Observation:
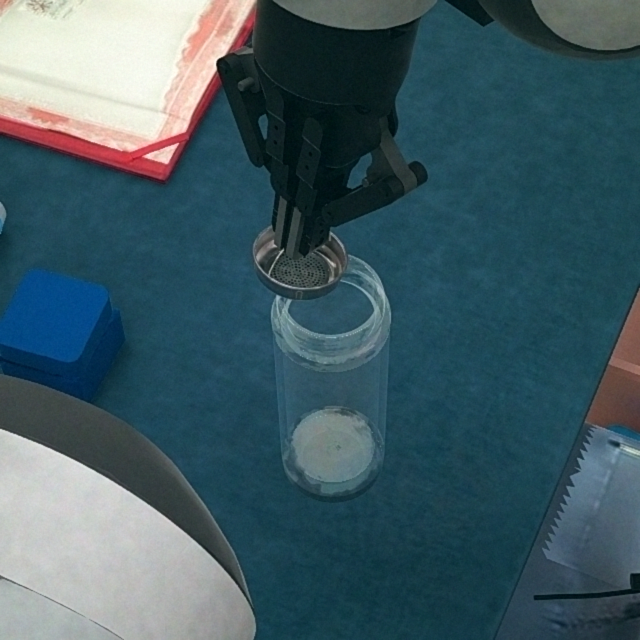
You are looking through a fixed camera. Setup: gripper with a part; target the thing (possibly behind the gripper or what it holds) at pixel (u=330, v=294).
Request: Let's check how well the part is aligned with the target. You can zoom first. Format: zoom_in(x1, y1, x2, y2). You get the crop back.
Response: zoom_in(170, 150, 460, 440)
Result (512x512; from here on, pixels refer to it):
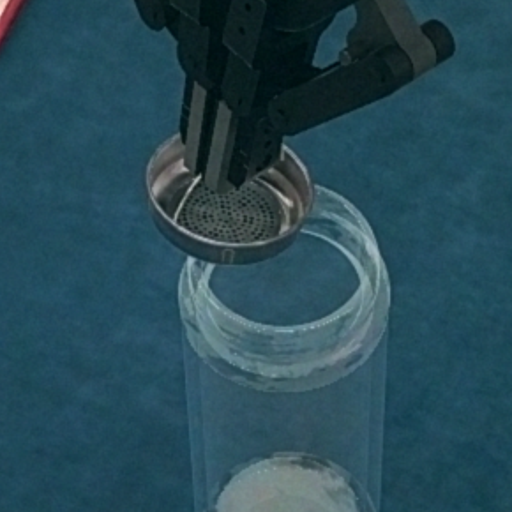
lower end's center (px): (224, 217)
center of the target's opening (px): (283, 255)
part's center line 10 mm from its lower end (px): (228, 194)
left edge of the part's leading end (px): (154, 211)
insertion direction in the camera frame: [0.01, 0.55, 0.84]
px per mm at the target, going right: 3.2
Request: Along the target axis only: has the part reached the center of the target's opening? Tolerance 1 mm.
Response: no
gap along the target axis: 15.7 mm
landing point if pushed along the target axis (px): (225, 246)
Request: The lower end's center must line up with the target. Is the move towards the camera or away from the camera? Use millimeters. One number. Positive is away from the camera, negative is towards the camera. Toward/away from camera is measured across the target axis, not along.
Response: -3.8
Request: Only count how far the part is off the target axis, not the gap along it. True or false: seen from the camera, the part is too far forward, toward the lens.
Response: False
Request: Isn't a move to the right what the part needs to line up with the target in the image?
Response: Yes
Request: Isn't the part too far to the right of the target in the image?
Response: No
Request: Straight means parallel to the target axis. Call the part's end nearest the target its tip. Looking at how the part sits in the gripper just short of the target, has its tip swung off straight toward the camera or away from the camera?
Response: Its tip has swung 8° toward the camera.
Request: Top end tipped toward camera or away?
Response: away
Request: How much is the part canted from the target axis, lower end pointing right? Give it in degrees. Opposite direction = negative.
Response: -8
